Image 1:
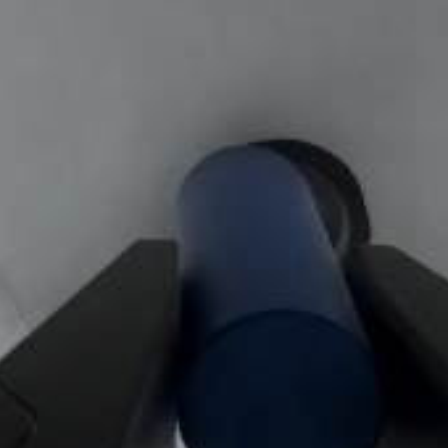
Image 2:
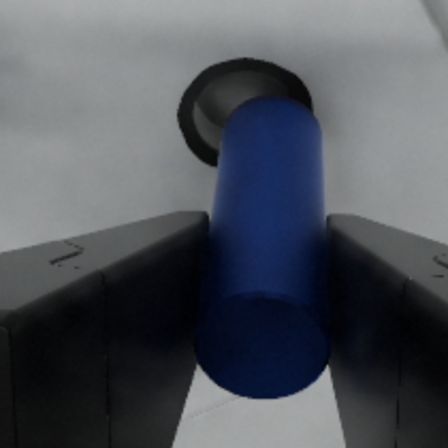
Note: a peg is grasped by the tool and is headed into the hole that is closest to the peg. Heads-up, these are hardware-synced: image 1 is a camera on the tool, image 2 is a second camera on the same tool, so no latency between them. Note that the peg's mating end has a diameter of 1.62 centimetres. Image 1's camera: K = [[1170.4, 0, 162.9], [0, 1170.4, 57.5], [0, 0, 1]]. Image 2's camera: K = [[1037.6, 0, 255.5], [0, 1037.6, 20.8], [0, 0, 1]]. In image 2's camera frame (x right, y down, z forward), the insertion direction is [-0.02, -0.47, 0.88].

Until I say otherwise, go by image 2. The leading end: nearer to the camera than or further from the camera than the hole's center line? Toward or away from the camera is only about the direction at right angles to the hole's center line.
Further

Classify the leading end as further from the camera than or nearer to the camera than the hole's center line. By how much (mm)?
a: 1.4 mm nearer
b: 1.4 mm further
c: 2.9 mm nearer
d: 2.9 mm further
d

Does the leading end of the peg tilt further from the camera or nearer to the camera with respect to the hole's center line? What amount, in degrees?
5 degrees further

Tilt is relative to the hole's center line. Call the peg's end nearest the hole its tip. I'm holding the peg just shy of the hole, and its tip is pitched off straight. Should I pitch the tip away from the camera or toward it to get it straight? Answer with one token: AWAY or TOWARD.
TOWARD

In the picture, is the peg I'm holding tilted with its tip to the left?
No

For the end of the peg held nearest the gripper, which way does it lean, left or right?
left
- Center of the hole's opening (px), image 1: (277, 229)
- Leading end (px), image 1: (243, 210)
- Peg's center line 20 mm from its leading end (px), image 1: (255, 269)
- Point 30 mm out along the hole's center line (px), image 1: (287, 306)
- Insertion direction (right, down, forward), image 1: [0.07, -0.10, 0.99]
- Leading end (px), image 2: (272, 137)
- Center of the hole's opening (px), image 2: (246, 116)
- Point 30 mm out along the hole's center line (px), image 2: (248, 237)
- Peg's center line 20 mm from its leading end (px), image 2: (268, 207)
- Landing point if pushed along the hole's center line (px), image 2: (271, 130)
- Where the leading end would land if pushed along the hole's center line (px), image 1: (243, 206)
